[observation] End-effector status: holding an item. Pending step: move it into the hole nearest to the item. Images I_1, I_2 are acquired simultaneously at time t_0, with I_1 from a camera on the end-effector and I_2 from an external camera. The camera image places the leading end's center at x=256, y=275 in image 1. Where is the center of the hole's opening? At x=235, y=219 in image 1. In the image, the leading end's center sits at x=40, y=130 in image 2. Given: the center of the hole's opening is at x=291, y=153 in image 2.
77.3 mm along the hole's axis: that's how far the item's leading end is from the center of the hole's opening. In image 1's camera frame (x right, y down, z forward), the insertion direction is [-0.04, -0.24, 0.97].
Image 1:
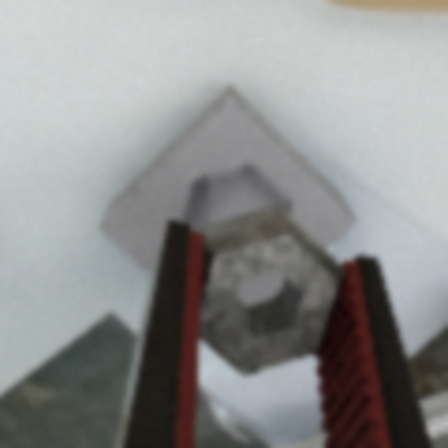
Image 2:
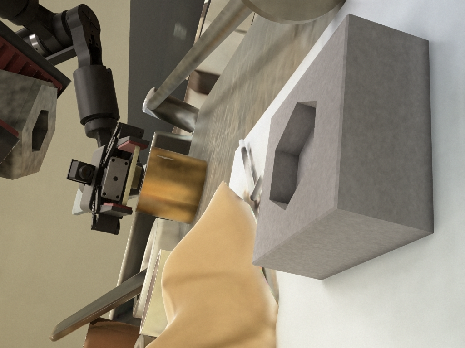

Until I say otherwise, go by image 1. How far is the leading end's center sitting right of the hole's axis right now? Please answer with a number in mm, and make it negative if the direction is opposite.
4.0
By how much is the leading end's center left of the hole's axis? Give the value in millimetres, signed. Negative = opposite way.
-4.0
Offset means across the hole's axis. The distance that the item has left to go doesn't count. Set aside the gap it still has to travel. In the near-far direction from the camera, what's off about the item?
It's too near the camera.
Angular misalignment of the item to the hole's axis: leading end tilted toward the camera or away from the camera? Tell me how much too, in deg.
away, 2 deg
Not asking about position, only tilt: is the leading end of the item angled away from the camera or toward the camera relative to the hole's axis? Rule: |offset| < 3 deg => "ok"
ok
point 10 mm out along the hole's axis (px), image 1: x=236, y=230
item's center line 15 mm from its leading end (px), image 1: x=267, y=303
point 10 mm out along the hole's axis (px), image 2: x=262, y=145
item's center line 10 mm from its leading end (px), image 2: x=7, y=122
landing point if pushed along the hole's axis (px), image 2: x=275, y=190
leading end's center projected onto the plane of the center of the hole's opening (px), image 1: x=243, y=177
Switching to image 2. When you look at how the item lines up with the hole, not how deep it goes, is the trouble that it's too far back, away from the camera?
Yes
